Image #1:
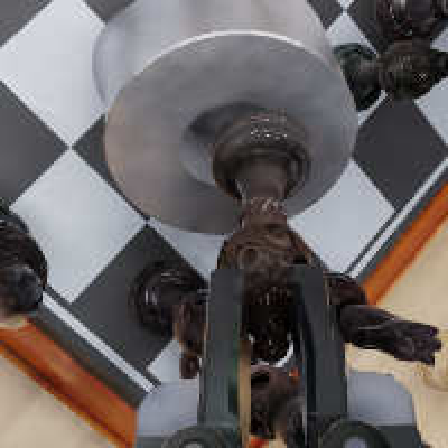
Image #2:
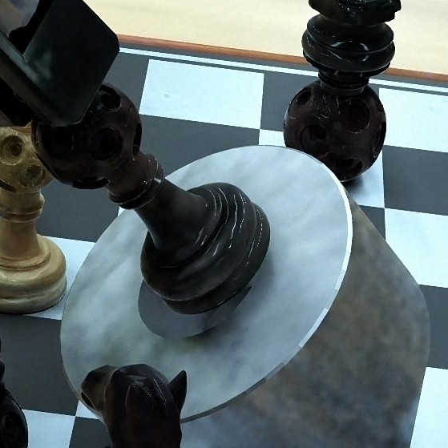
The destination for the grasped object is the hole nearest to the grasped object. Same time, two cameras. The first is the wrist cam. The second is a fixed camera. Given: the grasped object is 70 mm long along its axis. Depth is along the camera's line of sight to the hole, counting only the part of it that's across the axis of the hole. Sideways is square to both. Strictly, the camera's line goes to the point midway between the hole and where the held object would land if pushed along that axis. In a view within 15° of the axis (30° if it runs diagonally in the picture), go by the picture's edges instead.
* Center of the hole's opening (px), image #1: [232, 146]
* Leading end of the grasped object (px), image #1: [260, 149]
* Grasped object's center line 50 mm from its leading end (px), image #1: [268, 286]
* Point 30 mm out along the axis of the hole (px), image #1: [245, 217]
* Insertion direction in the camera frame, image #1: [-0.11, -0.67, 0.74]
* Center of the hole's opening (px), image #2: [199, 277]
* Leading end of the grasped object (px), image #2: [217, 260]
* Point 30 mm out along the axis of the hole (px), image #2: [125, 196]
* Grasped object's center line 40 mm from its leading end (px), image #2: [101, 146]
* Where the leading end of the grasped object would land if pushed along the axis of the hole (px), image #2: [229, 274]
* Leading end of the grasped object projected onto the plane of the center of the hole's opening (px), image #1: [258, 137]

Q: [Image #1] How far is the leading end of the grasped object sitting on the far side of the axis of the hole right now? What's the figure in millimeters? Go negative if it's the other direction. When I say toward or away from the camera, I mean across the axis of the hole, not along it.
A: -1.2

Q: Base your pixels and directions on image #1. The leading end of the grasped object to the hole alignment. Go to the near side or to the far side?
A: Far side

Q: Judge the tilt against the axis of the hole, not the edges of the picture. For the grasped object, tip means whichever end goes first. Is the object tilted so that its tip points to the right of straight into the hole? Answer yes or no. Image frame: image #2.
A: yes

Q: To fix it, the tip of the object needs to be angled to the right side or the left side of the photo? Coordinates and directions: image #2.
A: It needs to be angled to the left side.

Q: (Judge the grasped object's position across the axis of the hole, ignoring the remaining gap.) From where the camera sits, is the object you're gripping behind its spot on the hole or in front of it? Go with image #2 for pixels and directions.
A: In front

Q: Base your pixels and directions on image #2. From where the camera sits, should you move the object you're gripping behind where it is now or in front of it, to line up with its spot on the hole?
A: Behind
